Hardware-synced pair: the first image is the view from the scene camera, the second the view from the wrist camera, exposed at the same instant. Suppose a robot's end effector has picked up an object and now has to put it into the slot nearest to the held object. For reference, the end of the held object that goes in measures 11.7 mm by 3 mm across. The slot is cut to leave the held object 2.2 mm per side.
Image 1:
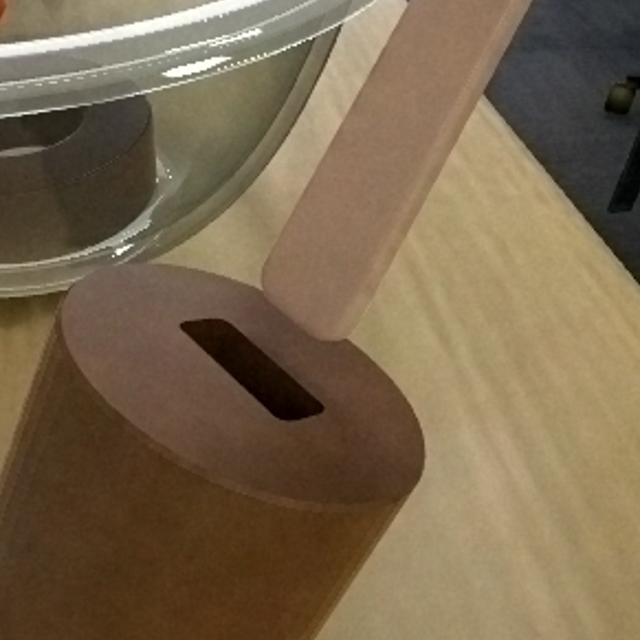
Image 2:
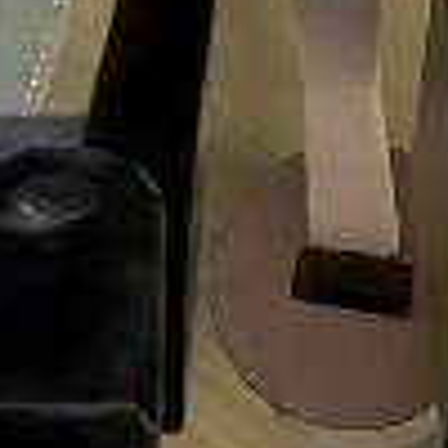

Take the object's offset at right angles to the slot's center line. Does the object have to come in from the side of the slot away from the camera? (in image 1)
Yes
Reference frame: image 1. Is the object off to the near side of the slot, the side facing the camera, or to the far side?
far
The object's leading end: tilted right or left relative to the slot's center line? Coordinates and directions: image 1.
left
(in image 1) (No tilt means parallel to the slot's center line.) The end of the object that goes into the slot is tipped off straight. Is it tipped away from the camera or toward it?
toward
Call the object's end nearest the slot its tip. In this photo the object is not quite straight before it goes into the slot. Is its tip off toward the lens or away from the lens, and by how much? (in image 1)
Toward the lens, 3°
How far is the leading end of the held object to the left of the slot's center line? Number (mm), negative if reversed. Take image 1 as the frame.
-1.9
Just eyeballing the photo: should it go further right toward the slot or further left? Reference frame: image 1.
It should go further left.
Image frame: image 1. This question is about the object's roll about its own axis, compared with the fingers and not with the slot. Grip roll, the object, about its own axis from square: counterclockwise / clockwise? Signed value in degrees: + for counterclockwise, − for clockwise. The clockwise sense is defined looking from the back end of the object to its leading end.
-6
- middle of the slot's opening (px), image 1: (251, 366)
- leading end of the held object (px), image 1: (295, 319)
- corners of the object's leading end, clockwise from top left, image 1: (250, 289), (268, 289), (342, 349), (325, 351)
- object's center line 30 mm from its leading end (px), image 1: (454, 27)
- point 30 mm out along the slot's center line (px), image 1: (395, 73)
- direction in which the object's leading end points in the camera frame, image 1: [-0.42, 0.81, 0.41]
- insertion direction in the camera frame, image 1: [-0.39, 0.80, 0.46]
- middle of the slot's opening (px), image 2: (353, 281)
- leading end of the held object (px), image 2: (353, 241)
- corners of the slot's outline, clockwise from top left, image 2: (298, 244), (417, 264), (408, 319), (288, 298)
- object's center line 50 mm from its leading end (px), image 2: (344, 120)
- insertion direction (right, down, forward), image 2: [0.08, 0.31, 0.95]
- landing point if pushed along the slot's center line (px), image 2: (354, 248)
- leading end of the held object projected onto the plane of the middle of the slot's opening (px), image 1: (276, 358)
